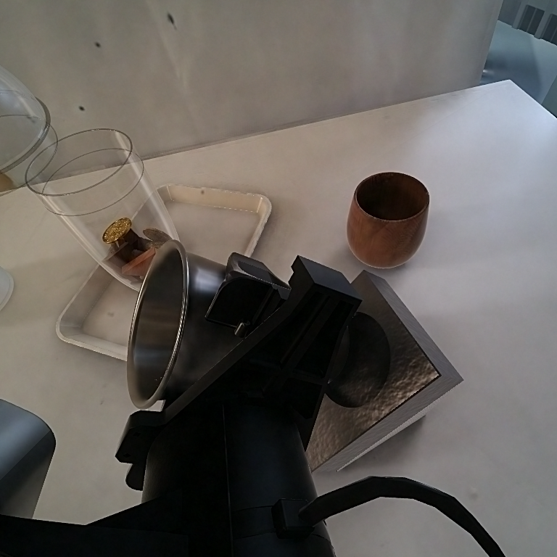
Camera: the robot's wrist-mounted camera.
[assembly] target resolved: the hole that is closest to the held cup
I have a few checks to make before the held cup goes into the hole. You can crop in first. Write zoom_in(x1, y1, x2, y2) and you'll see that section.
zoom_in(140, 190, 480, 530)
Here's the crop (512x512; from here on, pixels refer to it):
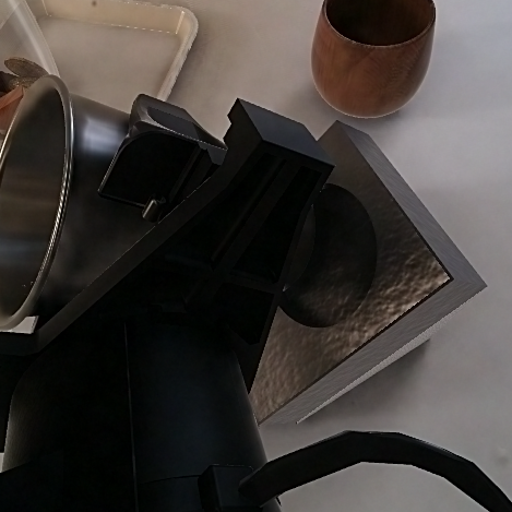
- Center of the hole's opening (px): [314, 252]
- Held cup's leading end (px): [269, 229]
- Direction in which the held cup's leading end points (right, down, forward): [0.80, 0.21, 0.57]
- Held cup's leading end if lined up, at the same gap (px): [310, 251]
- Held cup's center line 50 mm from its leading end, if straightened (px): [190, 212]
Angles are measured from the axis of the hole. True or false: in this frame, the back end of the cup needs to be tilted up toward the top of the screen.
True
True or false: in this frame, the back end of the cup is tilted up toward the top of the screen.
False
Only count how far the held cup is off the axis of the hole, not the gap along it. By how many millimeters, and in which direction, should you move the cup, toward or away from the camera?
27.7 mm toward the camera
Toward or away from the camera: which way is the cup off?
Away from the camera
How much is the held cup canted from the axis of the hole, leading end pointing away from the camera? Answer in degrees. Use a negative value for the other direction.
-1
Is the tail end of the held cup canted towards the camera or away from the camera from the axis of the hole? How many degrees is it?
Away, 1°
